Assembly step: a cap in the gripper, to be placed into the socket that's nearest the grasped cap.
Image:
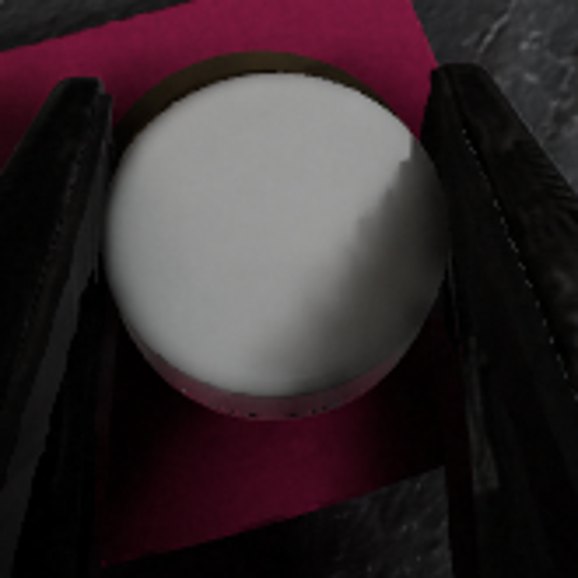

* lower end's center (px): (274, 271)
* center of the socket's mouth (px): (259, 208)
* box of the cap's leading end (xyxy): [119, 131, 429, 420]
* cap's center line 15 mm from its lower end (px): (275, 227)
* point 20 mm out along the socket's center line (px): (257, 161)
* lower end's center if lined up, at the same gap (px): (258, 192)
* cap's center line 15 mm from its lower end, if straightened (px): (275, 244)
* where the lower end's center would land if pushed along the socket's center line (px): (273, 282)
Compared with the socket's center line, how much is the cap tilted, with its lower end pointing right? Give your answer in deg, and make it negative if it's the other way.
0
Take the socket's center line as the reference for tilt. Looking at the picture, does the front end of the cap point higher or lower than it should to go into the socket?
lower
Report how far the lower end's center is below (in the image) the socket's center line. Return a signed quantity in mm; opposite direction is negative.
8.1
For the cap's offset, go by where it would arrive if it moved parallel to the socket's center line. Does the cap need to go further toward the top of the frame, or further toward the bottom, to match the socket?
Further toward the top
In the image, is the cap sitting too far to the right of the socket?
Yes
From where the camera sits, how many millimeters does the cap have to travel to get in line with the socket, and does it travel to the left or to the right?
1.4 mm, to the left
